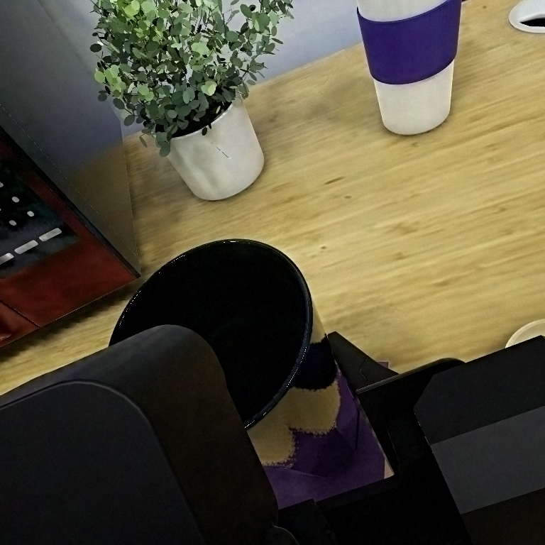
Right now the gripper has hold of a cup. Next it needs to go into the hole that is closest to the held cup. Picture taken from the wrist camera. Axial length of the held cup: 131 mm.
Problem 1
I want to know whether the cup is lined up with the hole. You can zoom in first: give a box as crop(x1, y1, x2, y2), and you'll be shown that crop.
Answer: crop(90, 230, 380, 520)
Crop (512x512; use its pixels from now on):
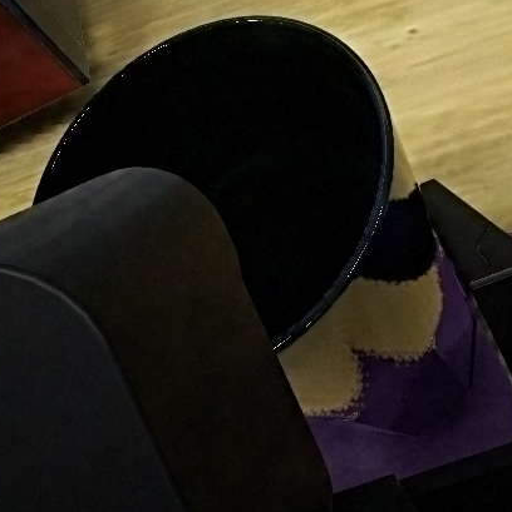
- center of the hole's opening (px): [388, 339]
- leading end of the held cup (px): [394, 349]
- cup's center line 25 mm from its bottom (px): [370, 328]
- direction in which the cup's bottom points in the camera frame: [0.36, 0.53, 0.77]
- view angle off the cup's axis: 21 degrees
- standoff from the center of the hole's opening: 2 mm
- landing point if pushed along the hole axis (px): [396, 351]
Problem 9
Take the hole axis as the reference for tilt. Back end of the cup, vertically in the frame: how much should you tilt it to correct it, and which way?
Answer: 2°, up
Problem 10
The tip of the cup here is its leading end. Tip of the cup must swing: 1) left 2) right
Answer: 1
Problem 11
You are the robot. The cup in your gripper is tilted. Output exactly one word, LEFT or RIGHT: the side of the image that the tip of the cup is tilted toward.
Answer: RIGHT
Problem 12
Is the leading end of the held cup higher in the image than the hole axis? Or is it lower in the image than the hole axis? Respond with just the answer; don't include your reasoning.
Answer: lower
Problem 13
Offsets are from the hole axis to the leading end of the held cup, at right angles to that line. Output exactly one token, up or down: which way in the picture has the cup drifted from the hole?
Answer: down
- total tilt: 3 degrees
